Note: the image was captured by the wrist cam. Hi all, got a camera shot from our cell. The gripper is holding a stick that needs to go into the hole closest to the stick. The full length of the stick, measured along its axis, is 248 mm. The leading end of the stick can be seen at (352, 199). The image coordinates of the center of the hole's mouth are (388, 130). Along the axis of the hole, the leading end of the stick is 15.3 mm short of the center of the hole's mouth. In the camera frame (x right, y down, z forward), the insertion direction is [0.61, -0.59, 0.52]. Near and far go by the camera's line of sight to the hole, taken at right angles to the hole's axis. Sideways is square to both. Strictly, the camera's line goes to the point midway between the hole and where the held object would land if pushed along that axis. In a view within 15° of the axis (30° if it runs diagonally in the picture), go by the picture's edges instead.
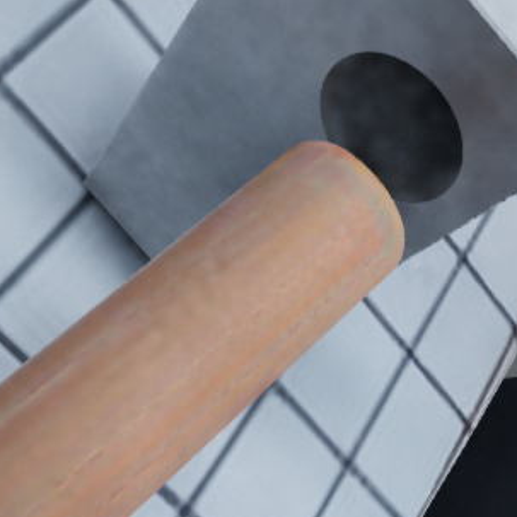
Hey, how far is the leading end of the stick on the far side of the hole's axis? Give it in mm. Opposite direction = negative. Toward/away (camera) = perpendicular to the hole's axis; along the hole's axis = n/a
+2.4
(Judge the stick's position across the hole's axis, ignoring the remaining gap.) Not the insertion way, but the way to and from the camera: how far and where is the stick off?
2.4 mm too far from the camera
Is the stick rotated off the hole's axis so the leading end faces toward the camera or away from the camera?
Toward
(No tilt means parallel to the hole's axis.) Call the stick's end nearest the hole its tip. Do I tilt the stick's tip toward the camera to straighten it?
No.
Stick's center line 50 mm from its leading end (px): (138, 385)
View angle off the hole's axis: 42°
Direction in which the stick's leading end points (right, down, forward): [0.71, -0.62, 0.34]
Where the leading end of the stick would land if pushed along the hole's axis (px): (397, 156)
